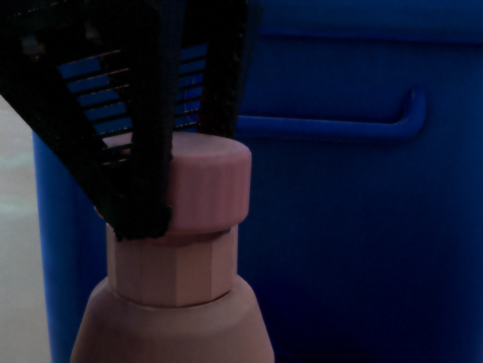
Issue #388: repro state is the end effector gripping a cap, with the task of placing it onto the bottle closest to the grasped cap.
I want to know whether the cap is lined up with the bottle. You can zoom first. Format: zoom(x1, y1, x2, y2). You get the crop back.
zoom(40, 80, 290, 330)
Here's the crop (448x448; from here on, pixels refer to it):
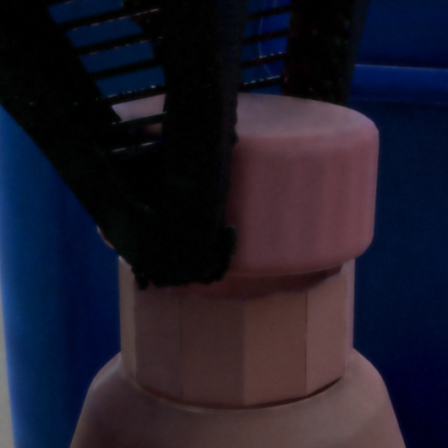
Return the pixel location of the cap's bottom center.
[235, 242]
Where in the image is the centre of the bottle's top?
[237, 254]
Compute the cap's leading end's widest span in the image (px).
268 px
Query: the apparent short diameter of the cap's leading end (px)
68 px
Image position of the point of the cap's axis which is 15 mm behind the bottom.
[238, 166]
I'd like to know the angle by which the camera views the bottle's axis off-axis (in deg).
69.0 degrees
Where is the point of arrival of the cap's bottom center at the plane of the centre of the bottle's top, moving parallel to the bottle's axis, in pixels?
[235, 272]
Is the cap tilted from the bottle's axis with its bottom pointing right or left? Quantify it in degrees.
Left, 2.6 degrees
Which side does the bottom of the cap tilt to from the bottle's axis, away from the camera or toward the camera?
Toward
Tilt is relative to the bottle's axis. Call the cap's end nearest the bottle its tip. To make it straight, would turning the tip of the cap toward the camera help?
No
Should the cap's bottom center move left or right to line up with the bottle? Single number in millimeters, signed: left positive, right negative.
-0.4
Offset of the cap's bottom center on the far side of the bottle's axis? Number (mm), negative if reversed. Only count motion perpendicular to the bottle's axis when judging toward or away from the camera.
-10.0
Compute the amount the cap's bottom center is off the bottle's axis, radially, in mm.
10.0 mm
